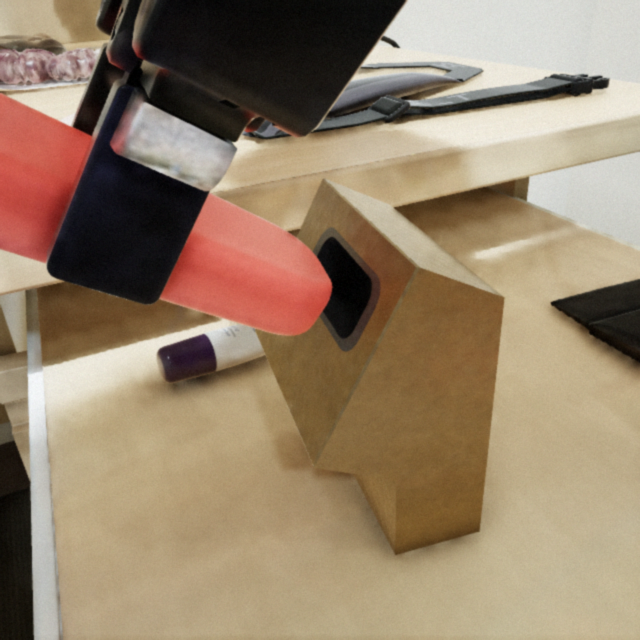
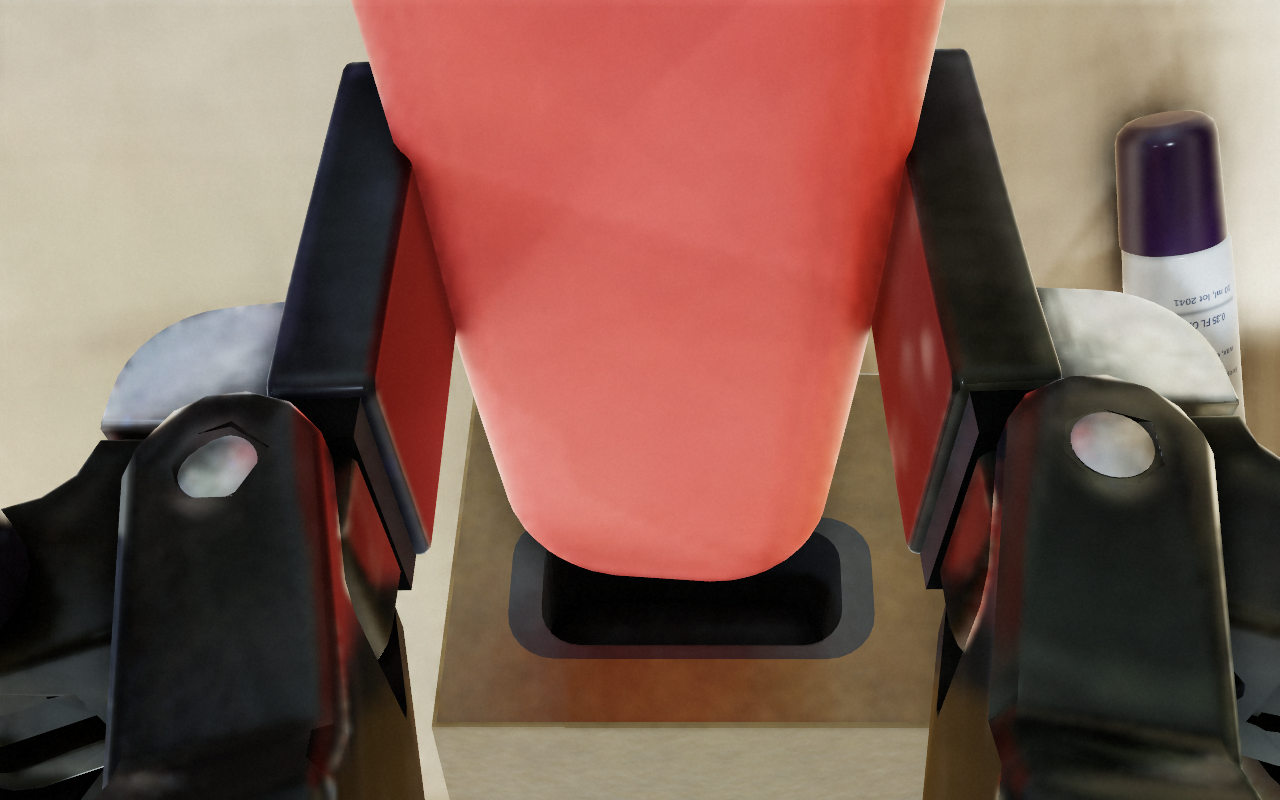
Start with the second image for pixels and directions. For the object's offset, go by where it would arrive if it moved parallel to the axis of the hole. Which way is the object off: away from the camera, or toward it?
away
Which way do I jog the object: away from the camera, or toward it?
toward
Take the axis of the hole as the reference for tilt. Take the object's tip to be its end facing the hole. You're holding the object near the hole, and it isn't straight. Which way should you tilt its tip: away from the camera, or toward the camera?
toward
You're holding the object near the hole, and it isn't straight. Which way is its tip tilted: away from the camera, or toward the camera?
away
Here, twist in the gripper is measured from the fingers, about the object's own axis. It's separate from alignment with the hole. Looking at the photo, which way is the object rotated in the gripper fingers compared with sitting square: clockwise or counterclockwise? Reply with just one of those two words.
clockwise
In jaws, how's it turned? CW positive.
+5°
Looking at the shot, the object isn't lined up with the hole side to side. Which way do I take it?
Right
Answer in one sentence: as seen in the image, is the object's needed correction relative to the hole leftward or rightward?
Its needed correction is rightward.
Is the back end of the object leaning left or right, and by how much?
Left, 3°
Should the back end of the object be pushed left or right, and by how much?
Right, 3°
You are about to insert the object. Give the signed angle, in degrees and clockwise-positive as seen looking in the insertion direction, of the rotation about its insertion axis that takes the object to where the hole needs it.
-6°
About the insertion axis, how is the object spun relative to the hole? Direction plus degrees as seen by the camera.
CW 6°
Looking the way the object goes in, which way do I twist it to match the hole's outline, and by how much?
Counterclockwise, 6°
